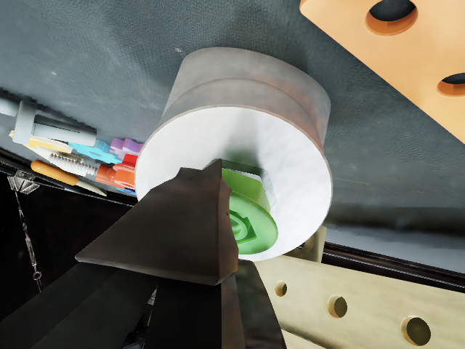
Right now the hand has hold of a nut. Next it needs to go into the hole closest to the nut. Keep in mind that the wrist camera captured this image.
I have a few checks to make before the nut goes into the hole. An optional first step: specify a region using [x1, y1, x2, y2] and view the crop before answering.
[120, 120, 310, 310]
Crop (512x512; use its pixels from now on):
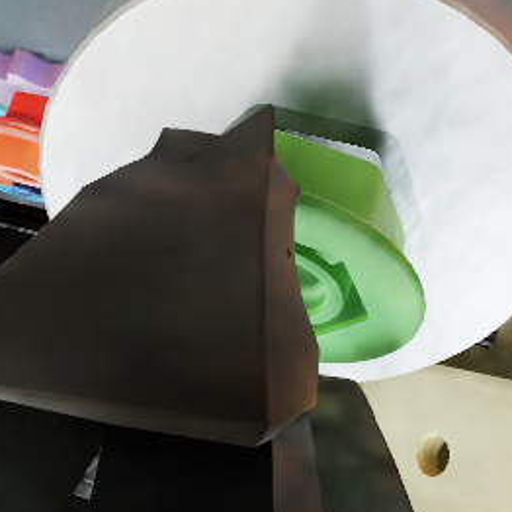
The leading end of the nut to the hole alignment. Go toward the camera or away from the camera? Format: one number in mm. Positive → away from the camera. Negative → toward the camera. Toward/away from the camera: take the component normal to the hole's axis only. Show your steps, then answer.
Leading end at (301, 202), hole at (299, 212)
Gap along the axis ≈ 5.9 mm
Pushed straight in, it lands at (305, 174)
Its miss has a component of 38.4 px toward the camera
Scale that way ≈ 5.98 px/mm
Offset = 38.4 / 5.98 = 6.4 mm
=> 6.4
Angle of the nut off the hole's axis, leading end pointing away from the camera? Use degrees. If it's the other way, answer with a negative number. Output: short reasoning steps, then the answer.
If it were straight, the nut would be seen about 39° from end-on
It's seen about 54° from end-on
Its rear end leans 54 - 39 = 15° away from the camera, so its leading end points toward the camera
=> -15
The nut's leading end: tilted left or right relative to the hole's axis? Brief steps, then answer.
Leading end at (301, 202)
10 mm back along its center line: (278, 269)
If it were straight, that would be at (294, 257)
The difference has a component of 13.9 px left
At about 8.71 px/mm, that's 13.9 / 8.71 = 1.6 mm
Its rear end leans asin(1.6 / 10) = 9° that way, so its leading end points right
=> right
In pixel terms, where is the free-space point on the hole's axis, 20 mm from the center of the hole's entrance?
(285, 324)
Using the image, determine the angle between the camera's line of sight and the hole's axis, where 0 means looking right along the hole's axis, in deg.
40°
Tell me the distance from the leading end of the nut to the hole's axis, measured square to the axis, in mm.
6.4 mm
